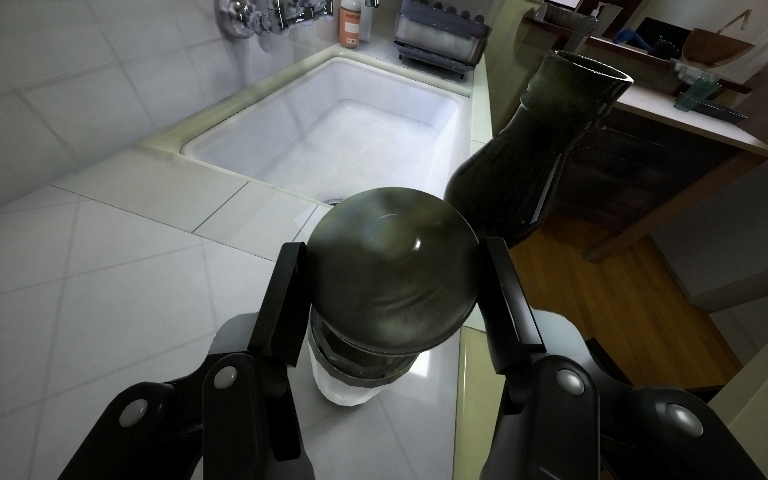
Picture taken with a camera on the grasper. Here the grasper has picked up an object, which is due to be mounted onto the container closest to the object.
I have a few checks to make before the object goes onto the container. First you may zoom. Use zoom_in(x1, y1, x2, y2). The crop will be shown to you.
zoom_in(210, 140, 540, 470)
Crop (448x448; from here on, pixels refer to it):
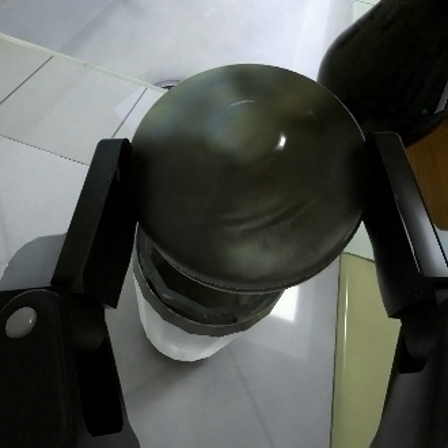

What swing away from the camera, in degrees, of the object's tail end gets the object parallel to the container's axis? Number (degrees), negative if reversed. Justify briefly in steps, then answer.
Leading end at (247, 171)
20 mm back along its center line: (246, 136)
If it were straight, that would be at (264, 130)
The difference has a component of 10.5 px closer to the camera
At about 2.92 px/mm, that's 10.5 / 2.92 = 3.6 mm
Its tail end leans asin(3.6 / 20) = 10° that way, so its leading end points farther from the camera
Final answer: +10

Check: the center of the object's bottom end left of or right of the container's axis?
Right

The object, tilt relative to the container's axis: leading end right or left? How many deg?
Right, 11°

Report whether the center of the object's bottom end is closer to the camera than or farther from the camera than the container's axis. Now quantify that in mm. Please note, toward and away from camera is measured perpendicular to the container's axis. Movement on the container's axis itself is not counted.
Farther, 3.3 mm
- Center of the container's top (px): (221, 225)
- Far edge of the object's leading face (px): (276, 89)
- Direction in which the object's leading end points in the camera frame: [0.05, 0.54, 0.84]
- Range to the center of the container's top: 12.8 cm
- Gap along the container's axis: 35.0 mm
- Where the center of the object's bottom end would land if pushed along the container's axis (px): (227, 219)
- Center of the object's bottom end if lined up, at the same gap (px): (240, 178)
